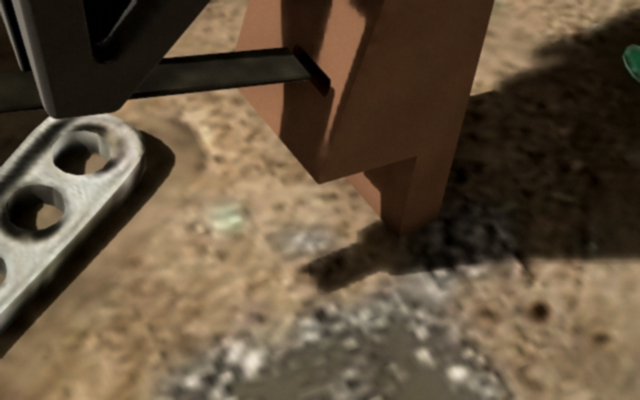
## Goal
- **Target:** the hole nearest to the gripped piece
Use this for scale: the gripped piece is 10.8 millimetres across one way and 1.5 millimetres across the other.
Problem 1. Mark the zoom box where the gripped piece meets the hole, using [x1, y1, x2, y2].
[100, 0, 430, 330]
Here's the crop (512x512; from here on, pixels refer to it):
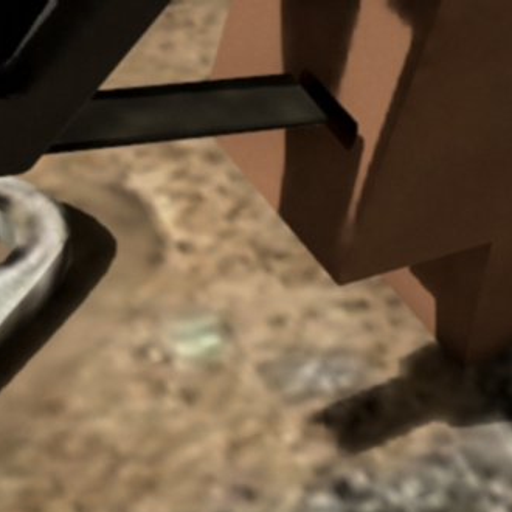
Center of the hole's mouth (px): [327, 108]
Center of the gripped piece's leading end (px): [308, 98]

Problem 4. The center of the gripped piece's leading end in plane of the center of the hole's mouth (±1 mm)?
No
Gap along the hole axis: 7 mm
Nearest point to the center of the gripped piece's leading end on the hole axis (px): [289, 116]
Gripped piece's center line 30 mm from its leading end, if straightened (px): [124, 138]
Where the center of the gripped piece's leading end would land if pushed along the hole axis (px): [346, 89]

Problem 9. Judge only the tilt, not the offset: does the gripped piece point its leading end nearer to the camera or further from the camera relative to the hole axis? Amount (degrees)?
Nearer, 1.7 deg

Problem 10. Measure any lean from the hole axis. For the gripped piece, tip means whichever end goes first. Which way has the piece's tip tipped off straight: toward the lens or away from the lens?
Toward the lens, by 1.7°.

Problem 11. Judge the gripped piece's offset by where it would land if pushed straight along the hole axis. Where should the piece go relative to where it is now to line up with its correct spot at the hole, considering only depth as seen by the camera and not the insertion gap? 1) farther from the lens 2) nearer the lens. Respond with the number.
1

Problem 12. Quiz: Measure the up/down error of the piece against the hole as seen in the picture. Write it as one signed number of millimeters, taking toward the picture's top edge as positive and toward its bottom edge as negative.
+2 mm

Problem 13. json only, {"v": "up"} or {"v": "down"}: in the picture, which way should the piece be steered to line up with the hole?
{"v": "down"}

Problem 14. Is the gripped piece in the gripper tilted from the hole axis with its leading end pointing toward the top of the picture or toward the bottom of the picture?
Down

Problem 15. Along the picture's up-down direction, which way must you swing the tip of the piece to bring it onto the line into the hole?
Upward
